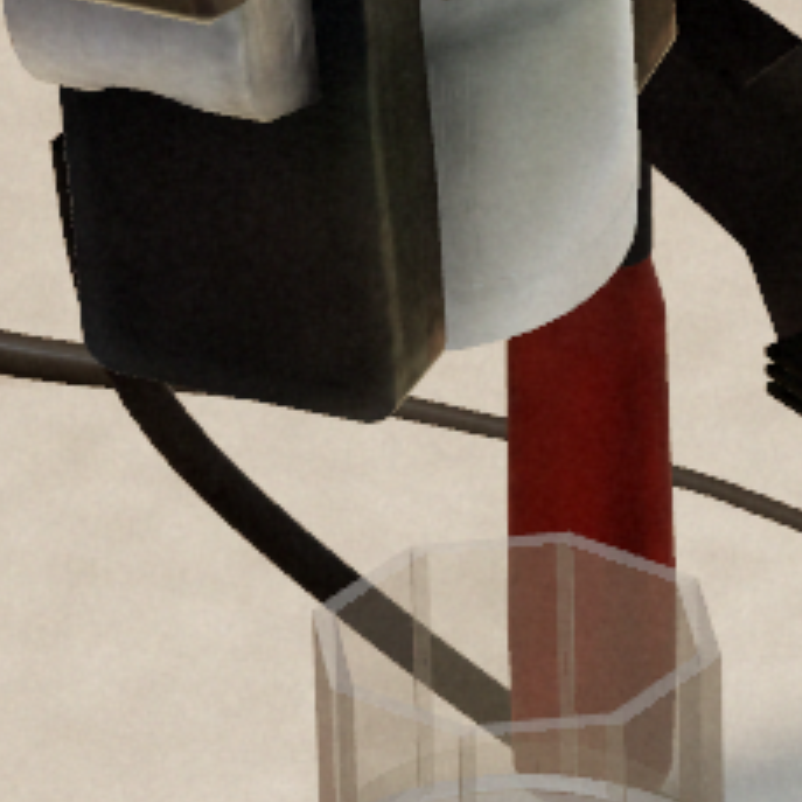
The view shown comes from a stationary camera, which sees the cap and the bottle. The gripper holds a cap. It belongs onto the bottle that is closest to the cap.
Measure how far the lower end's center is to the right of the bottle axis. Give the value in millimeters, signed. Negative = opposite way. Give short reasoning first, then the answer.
Lower end at (387, 207), bottle at (515, 632)
Gap along the axis ≈ 27.8 mm
Pushed straight on, it lands at (398, 594)
Its miss has a component of 115.4 px to the left
Scale that way ≈ 15.77 px/mm
Offset = 115.4 / 15.77 = 7.3 mm
Answer: -7.3
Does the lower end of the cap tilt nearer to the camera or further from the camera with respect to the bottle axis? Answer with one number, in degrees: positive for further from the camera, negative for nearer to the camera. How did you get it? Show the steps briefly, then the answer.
Lower end at (387, 207)
10 mm back along its center line: (387, 73)
If it were straight, that would be at (382, 63)
The difference has a component of 8.9 px nearer to the camera
At about 7.3 px/mm, that's 8.9 / 7.3 = 1.2 mm
Its rear end leans asin(1.2 / 10) = 7° that way, so its lower end points further from the camera
Answer: 7
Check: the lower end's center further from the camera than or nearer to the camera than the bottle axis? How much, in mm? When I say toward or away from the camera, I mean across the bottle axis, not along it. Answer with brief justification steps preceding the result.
Lower end at (387, 207), bottle at (515, 632)
Gap along the axis ≈ 27.8 mm
Pushed straight on, it lands at (398, 594)
Its miss has a component of 41.2 px further from the camera
Scale that way ≈ 7.82 px/mm
Offset = 41.2 / 7.82 = 5.3 mm
Answer: 5.3 mm further
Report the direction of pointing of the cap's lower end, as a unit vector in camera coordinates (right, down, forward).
[0.01, 0.79, 0.61]
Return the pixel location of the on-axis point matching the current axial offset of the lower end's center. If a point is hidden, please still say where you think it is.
(505, 243)
